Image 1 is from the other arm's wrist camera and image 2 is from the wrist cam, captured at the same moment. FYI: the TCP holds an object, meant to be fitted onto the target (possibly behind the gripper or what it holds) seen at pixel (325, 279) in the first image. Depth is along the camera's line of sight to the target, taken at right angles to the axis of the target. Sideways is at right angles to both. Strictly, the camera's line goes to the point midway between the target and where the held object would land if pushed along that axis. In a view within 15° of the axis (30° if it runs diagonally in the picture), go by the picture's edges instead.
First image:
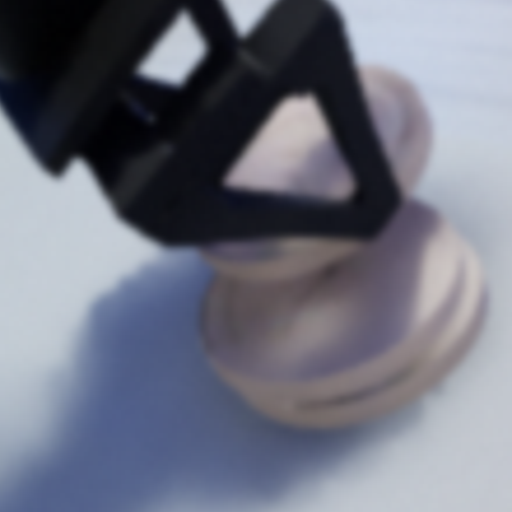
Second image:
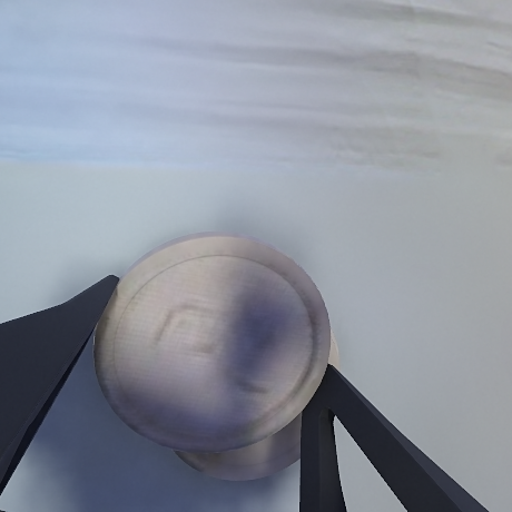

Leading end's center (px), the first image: (311, 177)
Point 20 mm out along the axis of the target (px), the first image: (304, 225)
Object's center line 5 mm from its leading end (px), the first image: (304, 165)
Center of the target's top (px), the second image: (252, 388)
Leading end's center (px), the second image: (214, 340)
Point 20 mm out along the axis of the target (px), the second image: (267, 414)
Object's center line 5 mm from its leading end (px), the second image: (216, 347)
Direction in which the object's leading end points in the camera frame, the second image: [-0.13, -0.23, 0.97]
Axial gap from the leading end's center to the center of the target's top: 13.8 mm
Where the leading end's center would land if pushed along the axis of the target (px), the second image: (209, 328)
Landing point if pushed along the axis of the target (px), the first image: (325, 213)

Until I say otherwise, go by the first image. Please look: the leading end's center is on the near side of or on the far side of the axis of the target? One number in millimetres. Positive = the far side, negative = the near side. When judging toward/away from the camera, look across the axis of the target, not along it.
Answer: 30.2

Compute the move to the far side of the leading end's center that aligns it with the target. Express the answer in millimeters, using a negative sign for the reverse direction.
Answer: -30.2

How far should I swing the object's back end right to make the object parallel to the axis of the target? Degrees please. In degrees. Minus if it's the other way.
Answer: 9

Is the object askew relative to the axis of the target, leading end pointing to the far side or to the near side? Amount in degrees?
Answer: 4° to the far side

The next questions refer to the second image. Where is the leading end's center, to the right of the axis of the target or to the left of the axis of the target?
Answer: Left

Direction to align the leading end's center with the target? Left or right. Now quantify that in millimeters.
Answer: 3.8 mm right
